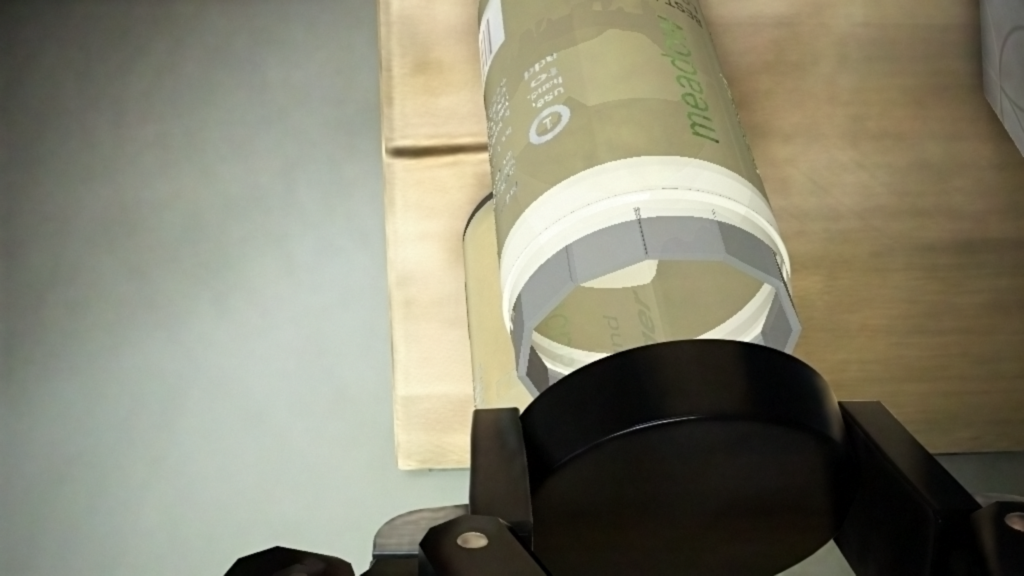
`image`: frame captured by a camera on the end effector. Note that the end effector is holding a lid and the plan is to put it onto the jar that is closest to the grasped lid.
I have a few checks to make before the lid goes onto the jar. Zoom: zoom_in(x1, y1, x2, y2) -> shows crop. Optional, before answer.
zoom_in(460, 106, 930, 576)
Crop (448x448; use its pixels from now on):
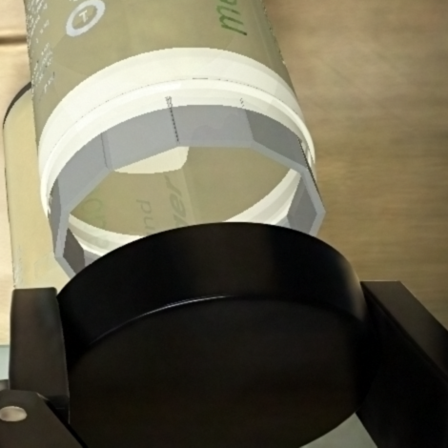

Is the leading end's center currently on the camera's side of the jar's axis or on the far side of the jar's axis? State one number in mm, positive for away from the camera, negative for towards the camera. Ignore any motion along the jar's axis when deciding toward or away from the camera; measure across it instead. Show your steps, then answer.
Leading end at (201, 323), jar at (188, 235)
Gap along the axis ≈ 13.0 mm
Pushed straight on, it lands at (187, 260)
Its miss has a component of 24.0 px away from the camera
Scale that way ≈ 3.78 px/mm
Offset = 24.0 / 3.78 = 6.3 mm
Answer: 6.3

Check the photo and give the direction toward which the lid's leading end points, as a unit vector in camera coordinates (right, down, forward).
[-0.07, -0.72, 0.69]

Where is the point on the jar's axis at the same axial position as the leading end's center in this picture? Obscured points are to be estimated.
(202, 299)

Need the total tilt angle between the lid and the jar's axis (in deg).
1
